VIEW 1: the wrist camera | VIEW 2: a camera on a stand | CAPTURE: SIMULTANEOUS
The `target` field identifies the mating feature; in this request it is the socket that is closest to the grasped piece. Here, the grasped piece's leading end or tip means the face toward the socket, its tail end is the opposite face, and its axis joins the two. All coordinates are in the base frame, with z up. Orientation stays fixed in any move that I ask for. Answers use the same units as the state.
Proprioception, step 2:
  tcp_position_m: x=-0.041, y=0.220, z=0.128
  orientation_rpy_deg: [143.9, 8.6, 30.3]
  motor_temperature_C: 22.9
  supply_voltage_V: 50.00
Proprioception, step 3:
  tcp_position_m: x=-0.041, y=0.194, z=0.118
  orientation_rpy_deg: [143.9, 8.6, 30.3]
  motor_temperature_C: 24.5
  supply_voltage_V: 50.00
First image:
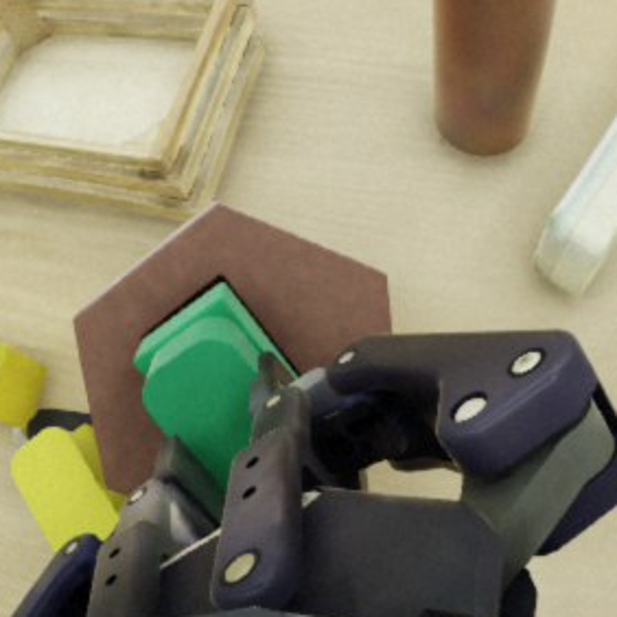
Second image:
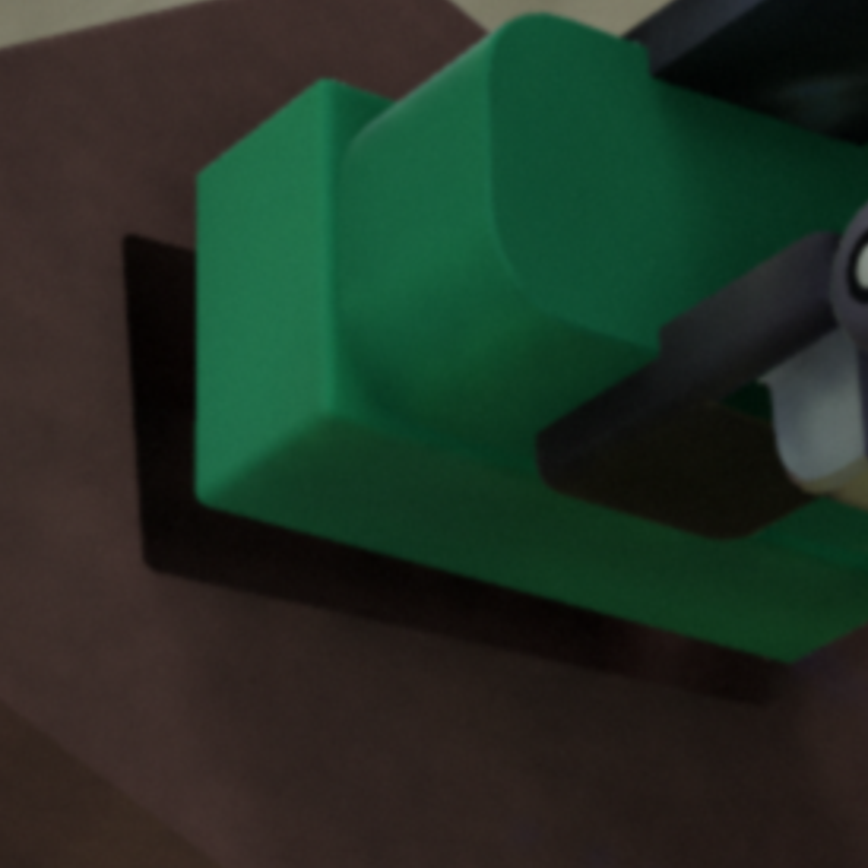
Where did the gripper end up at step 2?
x=-0.041, y=0.220, z=0.128

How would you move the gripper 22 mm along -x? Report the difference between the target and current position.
x=-0.022, y=0.000, z=0.000
